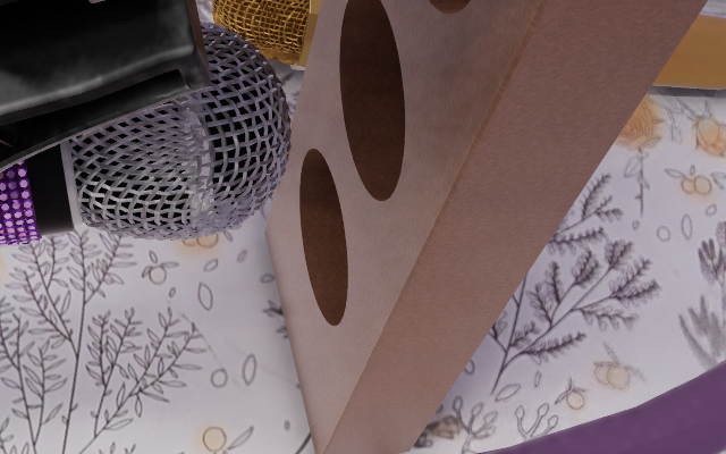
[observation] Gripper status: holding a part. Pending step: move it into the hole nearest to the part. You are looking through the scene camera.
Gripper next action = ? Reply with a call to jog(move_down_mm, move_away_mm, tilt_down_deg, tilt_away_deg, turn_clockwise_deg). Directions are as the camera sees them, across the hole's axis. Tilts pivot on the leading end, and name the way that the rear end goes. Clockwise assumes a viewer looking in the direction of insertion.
jog(-3.3, 17.9, -2, -4, 0)
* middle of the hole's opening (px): x=369, y=94
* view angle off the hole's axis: 73 deg
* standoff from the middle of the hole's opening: 25.8 mm
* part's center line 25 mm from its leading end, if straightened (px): x=183, y=126
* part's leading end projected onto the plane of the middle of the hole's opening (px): x=392, y=105
